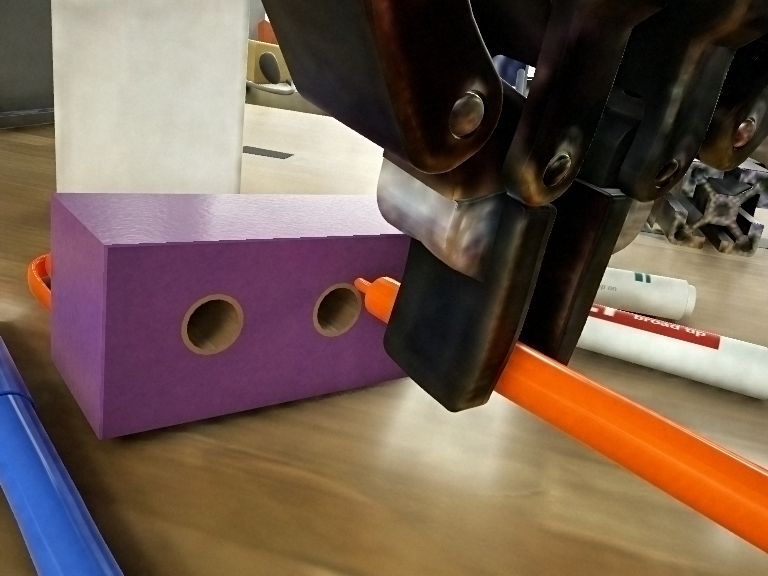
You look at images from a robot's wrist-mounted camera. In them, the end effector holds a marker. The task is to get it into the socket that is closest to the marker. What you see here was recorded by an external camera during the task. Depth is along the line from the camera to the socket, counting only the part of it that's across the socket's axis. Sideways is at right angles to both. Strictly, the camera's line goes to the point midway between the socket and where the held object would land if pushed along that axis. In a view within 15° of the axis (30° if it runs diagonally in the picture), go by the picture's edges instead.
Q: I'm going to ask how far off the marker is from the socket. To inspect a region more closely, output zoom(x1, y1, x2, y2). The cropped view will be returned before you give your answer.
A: zoom(240, 180, 420, 360)
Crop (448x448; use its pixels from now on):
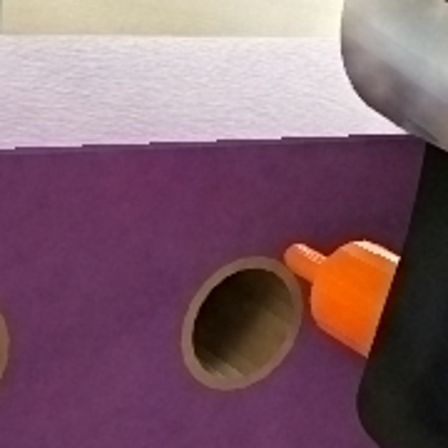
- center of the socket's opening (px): (243, 323)
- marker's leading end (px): (290, 253)
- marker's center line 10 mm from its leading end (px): (357, 290)
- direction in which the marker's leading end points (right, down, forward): [-0.60, -0.33, 0.73]
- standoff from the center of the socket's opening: 5.1 mm
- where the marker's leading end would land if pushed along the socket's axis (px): (259, 234)
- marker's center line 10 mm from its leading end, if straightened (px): (357, 292)
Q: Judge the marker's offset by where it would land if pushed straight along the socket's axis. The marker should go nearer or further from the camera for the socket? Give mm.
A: Further, 4.2 mm.
